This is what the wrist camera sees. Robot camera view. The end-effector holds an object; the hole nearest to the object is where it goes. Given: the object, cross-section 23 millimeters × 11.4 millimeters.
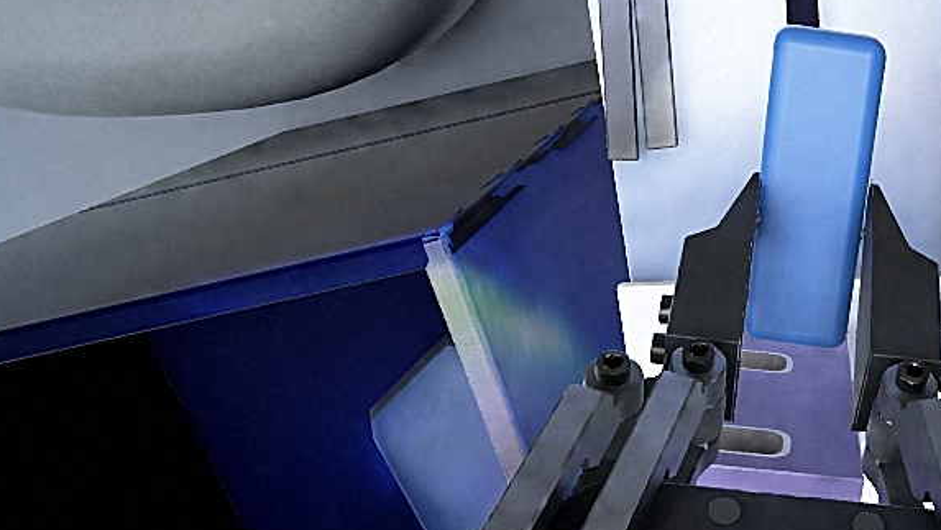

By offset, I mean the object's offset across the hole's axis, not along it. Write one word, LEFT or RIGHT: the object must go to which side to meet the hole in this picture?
LEFT
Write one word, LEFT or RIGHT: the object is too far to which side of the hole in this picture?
RIGHT
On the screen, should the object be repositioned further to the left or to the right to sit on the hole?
It should be repositioned further to the left.
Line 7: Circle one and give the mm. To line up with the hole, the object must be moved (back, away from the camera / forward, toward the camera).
Back, away from the camera, 9 mm
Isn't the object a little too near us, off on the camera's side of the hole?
Yes
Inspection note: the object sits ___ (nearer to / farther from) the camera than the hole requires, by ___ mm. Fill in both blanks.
Nearer to, 9 mm
